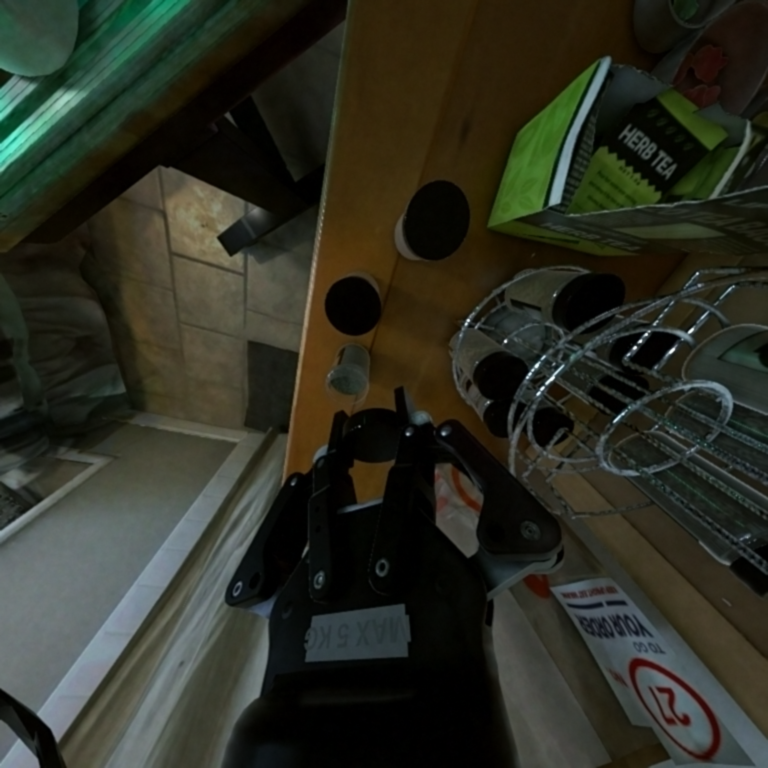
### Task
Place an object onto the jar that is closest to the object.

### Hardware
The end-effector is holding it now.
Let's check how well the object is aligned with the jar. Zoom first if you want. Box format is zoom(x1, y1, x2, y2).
zoom(300, 320, 490, 510)
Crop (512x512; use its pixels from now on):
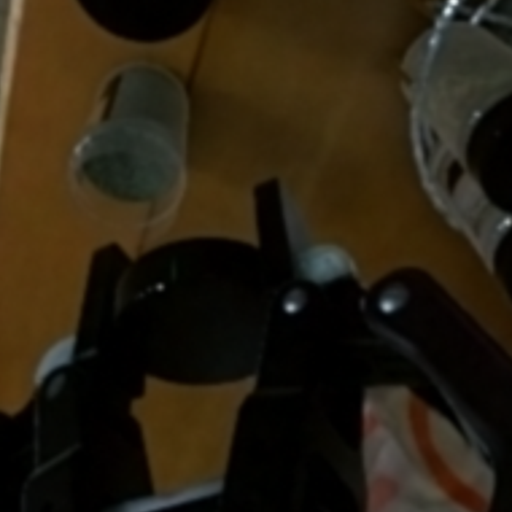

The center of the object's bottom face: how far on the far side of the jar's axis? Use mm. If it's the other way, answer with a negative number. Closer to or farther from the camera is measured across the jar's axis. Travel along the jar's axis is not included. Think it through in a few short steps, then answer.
Leading end at (205, 296), jar at (126, 181)
Gap along the axis ≈ 78.7 mm
Pushed straight on, it lands at (203, 153)
Its miss has a component of 35.4 px toward the camera
Scale that way ≈ 2.36 px/mm
Offset = 35.4 / 2.36 = 15.0 mm
Answer: -15.0

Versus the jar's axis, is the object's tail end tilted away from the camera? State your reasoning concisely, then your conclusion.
Leading end at (205, 296)
10 mm back along its center line: (206, 329)
If it were straight, that would be at (205, 324)
The difference has a component of 6.2 px away from the camera
At about 3.14 px/mm, that's 6.2 / 3.14 = 2.0 mm
Its tail end leans asin(2.0 / 10) = 12° that way, so its leading end points toward the camera
Answer: yes

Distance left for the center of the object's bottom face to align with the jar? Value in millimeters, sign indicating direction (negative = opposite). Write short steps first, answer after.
Leading end at (205, 296), jar at (126, 181)
Gap along the axis ≈ 78.7 mm
Pushed straight on, it lands at (203, 153)
Its miss has a component of 73.6 px right
Scale that way ≈ 2.71 px/mm
Offset = 73.6 / 2.71 = 27.2 mm
Answer: 27.2

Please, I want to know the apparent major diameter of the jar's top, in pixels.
117 px

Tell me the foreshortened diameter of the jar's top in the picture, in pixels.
99 px

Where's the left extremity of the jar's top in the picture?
(67, 175)

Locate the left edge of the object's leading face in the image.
(116, 291)

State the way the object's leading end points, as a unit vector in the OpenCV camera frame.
[-0.05, -0.65, 0.76]

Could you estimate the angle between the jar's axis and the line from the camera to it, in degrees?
31°

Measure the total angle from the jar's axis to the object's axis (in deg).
12°
